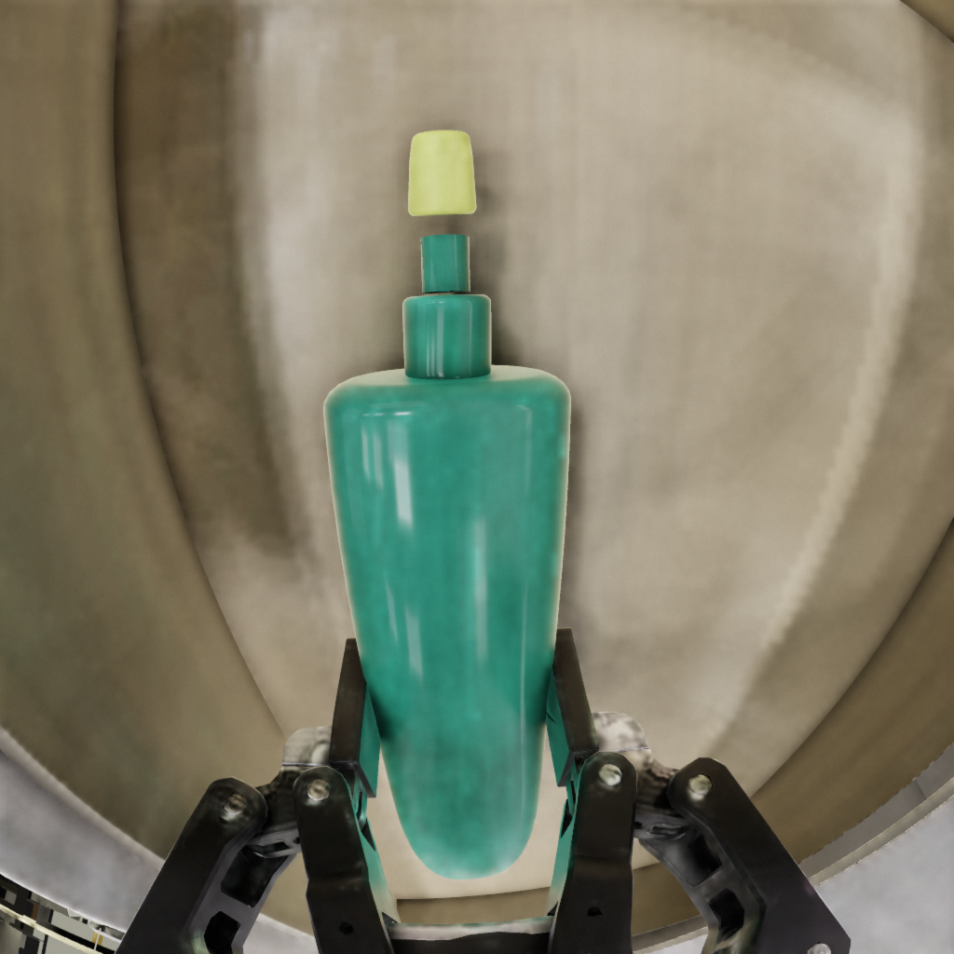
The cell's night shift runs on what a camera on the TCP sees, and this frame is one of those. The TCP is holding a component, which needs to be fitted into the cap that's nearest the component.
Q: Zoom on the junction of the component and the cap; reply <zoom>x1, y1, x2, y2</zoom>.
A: <zoom>370, 200, 530, 360</zoom>
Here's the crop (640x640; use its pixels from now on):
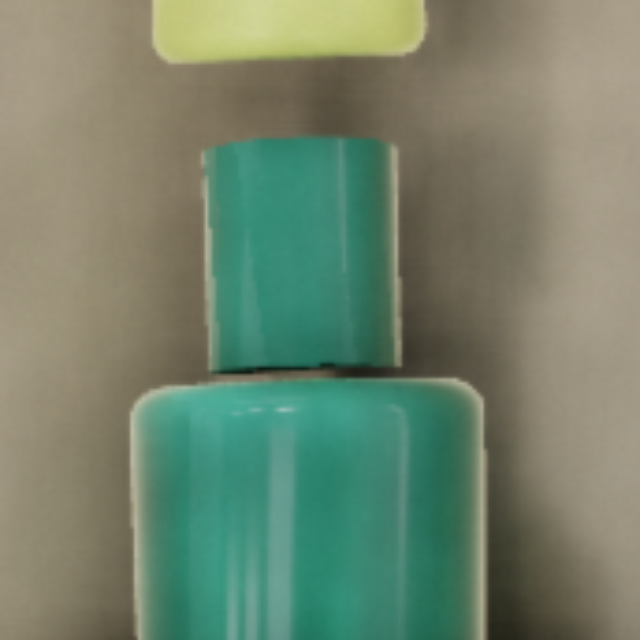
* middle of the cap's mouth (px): (290, 56)
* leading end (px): (299, 149)
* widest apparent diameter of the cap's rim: 221 px
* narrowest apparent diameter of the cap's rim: 4 px
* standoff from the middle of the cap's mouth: 4.3 mm
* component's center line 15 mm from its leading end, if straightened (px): (308, 467)
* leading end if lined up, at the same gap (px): (292, 151)
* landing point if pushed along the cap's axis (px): (296, 56)
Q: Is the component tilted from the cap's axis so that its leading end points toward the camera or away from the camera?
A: away
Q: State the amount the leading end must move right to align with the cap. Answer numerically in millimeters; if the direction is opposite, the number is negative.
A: -0.3
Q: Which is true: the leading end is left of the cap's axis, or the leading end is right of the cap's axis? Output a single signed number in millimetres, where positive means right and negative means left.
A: 0.3
